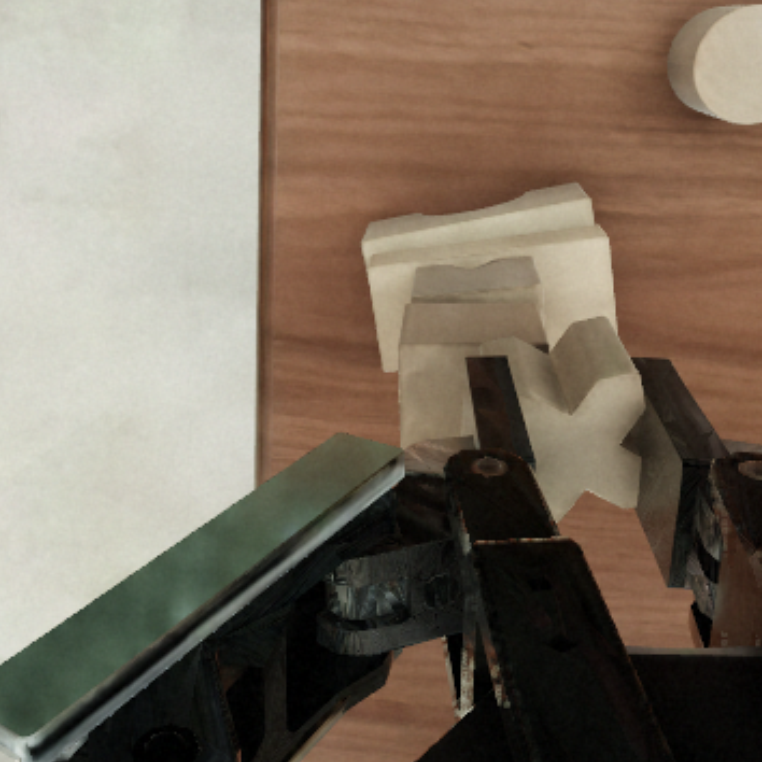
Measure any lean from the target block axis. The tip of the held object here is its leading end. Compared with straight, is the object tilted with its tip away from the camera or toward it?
It's tilted with its tip toward the camera.
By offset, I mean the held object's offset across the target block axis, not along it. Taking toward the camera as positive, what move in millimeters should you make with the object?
-6 mm
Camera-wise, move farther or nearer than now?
Farther
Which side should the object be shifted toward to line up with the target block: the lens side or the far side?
the far side
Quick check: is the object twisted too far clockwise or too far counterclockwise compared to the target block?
counterclockwise
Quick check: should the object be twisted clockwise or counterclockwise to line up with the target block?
clockwise
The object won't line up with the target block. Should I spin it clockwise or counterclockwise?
Spin it 12.7° clockwise.
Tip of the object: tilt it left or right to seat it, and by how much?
Right by 2.1°
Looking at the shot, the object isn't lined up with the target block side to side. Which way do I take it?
Left
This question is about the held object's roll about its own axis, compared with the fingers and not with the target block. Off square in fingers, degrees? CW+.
-14.6°
